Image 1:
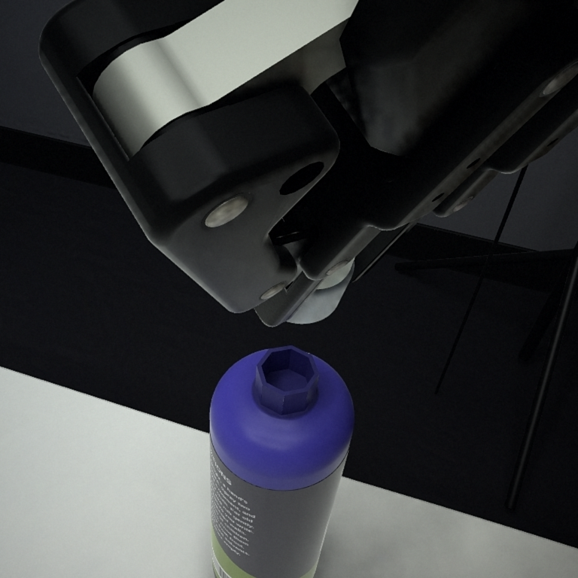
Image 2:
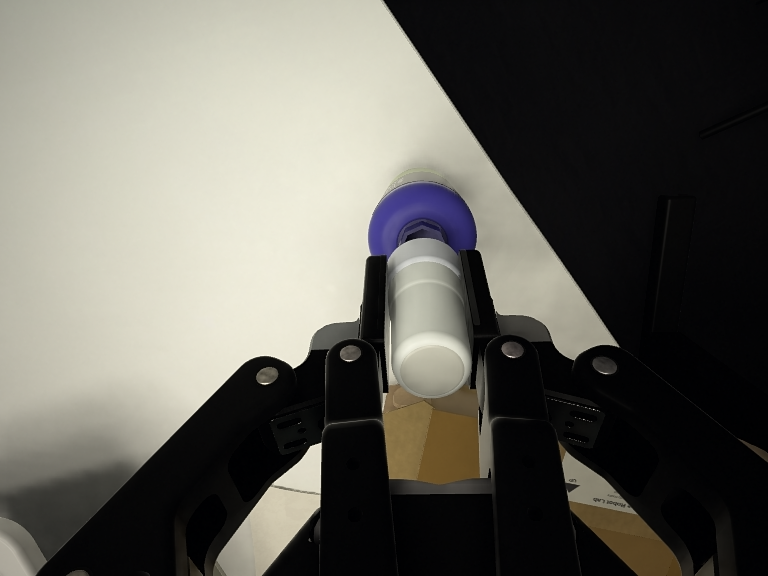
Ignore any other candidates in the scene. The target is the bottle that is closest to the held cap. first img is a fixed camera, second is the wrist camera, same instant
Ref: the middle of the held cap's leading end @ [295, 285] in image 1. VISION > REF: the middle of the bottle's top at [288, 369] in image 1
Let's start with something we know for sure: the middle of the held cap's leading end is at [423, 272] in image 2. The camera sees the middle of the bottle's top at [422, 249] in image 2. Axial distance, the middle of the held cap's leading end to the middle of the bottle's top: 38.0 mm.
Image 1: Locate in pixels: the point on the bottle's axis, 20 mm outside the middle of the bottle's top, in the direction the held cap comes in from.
[293, 329]

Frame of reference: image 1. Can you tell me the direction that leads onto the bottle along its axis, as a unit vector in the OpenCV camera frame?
[-0.08, 0.69, 0.72]

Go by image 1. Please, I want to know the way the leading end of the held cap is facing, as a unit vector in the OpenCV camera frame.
[-0.21, 0.56, 0.80]

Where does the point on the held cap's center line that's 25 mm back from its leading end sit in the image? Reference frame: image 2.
[427, 312]

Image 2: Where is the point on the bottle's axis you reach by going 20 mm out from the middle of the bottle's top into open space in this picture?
[423, 261]

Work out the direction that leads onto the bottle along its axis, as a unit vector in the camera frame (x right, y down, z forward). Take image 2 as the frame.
[0.06, -0.29, 0.95]

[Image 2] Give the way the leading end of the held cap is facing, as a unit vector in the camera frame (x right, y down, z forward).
[0.03, -0.48, 0.88]

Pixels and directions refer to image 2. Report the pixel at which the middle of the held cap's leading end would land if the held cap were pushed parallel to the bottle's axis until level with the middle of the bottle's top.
[421, 248]

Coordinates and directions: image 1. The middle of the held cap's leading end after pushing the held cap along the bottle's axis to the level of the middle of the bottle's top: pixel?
[285, 368]

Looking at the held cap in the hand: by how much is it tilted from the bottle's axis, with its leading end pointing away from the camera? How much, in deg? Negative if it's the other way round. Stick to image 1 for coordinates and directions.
7.7

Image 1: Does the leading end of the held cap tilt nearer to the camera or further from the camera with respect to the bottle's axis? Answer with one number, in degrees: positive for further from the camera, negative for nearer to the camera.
7.7

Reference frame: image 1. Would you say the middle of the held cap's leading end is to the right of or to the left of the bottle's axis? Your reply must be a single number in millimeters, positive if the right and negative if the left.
-0.8

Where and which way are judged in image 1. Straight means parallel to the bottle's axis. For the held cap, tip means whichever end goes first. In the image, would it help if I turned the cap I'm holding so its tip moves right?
Yes

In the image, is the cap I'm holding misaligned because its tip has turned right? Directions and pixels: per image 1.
No
